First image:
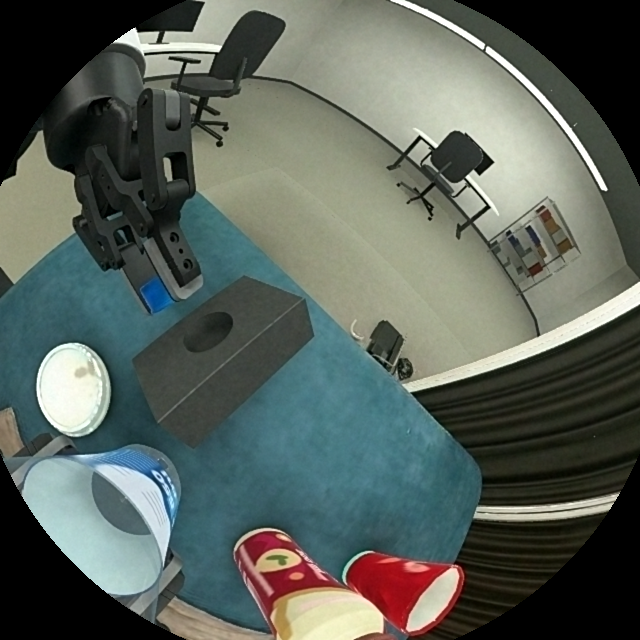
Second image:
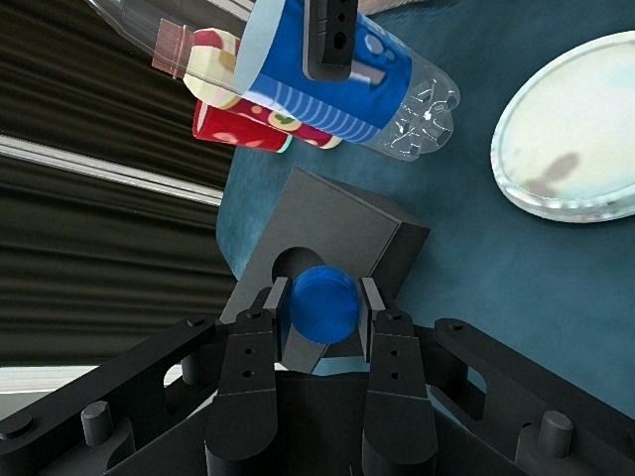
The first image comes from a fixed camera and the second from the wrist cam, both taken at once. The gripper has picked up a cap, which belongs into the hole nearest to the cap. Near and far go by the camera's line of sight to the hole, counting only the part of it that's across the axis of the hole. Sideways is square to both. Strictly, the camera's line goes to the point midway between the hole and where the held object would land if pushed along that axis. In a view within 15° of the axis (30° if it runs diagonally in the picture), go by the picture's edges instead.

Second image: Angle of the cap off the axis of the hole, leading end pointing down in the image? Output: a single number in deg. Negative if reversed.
-9
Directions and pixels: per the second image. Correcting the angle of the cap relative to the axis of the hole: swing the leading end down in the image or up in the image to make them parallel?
down
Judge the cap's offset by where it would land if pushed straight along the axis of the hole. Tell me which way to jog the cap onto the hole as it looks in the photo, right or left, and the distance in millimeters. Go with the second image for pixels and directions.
Left, 20.4 millimeters
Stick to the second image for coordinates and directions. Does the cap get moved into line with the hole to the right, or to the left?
left
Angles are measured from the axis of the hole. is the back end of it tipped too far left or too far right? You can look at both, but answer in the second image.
right
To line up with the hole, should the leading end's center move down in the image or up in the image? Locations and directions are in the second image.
up
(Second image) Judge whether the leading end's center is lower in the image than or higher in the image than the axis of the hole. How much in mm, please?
lower, 4.6 mm
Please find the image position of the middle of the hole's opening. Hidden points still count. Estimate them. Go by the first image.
[207, 330]
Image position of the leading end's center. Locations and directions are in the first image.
[173, 299]
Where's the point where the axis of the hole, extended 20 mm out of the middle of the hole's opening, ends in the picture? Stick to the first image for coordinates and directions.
[192, 304]
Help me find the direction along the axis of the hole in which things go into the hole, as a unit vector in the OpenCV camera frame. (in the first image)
[0.15, 0.74, 0.65]
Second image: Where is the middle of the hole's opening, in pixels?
[299, 277]
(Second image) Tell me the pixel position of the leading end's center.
[324, 297]
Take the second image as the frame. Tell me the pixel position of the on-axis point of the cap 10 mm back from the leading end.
[324, 306]
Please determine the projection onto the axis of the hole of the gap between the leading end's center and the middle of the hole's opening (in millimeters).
20.4 mm
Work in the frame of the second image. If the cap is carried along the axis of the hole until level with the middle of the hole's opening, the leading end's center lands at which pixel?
[334, 287]
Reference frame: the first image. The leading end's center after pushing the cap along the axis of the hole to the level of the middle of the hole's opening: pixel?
[188, 324]
